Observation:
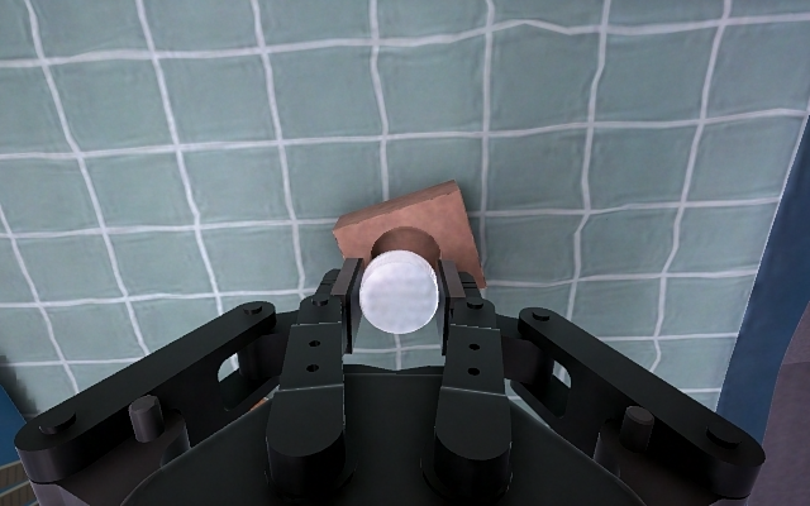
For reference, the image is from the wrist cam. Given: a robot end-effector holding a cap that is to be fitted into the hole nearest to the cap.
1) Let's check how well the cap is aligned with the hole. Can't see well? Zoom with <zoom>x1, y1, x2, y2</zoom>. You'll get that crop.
<zoom>320, 200, 460, 340</zoom>
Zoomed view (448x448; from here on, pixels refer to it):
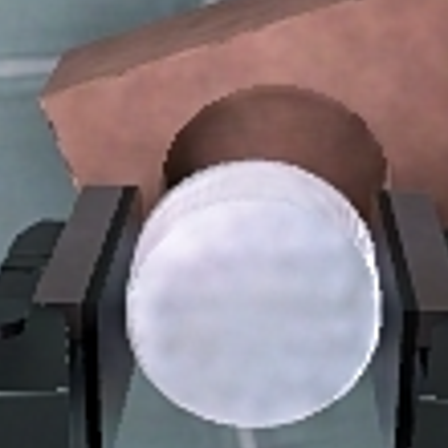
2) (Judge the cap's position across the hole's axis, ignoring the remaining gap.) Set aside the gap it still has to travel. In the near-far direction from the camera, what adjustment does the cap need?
Move it nearer the camera.
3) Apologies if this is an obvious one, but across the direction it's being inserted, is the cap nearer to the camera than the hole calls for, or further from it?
further
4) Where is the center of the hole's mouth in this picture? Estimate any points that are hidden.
(275, 194)
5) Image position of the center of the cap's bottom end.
(254, 271)
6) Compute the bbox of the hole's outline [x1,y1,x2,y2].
[160, 85, 390, 295]
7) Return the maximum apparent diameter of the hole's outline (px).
231 px
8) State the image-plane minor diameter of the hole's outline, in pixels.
210 px
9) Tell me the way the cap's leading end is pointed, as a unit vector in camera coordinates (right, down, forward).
[0.00, -0.34, 0.94]
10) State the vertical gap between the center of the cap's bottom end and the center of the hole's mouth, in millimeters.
21.0 mm
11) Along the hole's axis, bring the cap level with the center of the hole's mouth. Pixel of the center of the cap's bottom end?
(255, 206)
